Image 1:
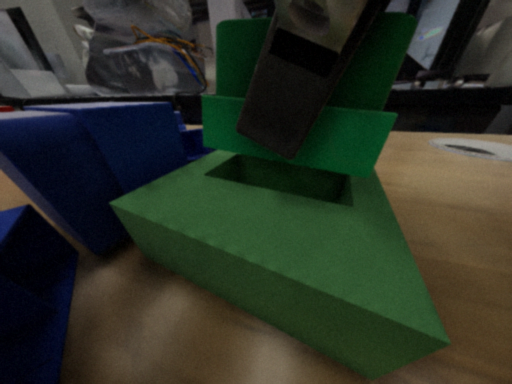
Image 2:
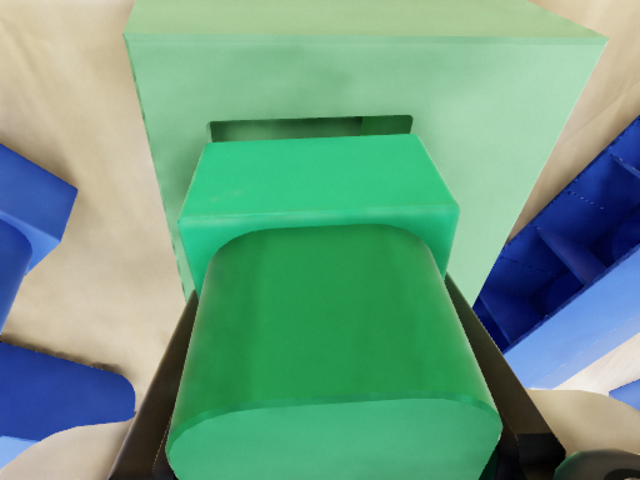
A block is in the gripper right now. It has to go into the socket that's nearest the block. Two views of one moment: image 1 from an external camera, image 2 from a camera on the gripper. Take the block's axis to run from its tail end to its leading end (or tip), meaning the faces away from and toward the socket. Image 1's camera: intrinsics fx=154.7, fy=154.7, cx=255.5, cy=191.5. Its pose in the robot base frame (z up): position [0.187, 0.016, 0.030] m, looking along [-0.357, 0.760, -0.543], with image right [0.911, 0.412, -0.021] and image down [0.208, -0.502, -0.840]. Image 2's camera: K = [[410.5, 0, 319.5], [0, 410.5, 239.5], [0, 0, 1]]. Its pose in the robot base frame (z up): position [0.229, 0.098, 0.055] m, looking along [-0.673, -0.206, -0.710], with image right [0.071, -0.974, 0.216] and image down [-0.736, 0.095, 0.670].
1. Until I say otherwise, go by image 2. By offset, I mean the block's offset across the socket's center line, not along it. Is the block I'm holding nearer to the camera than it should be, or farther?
It's nearer than it should be.
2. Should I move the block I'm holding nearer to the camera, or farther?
I should move it farther.
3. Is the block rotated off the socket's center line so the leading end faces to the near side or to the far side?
far side
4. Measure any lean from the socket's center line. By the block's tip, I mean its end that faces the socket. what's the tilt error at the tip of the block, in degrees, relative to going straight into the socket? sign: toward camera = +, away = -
-6°
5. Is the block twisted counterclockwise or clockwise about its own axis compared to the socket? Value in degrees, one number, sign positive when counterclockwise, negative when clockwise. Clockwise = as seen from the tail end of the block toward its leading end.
5
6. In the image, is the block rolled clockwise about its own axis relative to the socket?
no
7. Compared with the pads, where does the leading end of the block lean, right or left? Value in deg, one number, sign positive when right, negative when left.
0
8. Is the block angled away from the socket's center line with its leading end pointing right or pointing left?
right
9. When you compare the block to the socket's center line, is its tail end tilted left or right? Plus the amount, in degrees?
left, 8°
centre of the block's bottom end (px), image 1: (282, 153)
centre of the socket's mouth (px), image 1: (277, 172)
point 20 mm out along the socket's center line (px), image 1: (279, 129)
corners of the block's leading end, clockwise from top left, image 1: (202, 146), (235, 139), (350, 159), (369, 179)
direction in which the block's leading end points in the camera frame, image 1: [-0.11, 0.89, 0.44]
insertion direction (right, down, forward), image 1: [0.02, 0.84, 0.54]
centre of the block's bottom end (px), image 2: (317, 292)
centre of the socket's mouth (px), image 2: (305, 263)
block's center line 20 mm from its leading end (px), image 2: (324, 386)
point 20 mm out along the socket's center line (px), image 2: (326, 343)
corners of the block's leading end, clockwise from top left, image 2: (202, 142), (420, 132), (385, 380), (255, 388)
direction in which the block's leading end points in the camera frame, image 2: [-0.06, -0.62, 0.78]
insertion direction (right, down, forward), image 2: [-0.22, -0.67, 0.71]
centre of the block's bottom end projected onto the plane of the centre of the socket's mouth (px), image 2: (307, 256)
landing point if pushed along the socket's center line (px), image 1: (280, 173)
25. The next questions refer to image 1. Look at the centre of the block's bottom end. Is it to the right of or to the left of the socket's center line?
right
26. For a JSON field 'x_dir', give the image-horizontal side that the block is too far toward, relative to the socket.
right
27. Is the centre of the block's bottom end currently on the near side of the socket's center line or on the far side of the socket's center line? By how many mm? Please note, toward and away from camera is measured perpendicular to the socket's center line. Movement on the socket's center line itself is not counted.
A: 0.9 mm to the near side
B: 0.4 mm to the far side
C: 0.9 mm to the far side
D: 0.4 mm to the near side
A
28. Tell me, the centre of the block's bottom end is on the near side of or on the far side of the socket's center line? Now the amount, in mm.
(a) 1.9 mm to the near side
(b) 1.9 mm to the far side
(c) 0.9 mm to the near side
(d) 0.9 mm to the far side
c
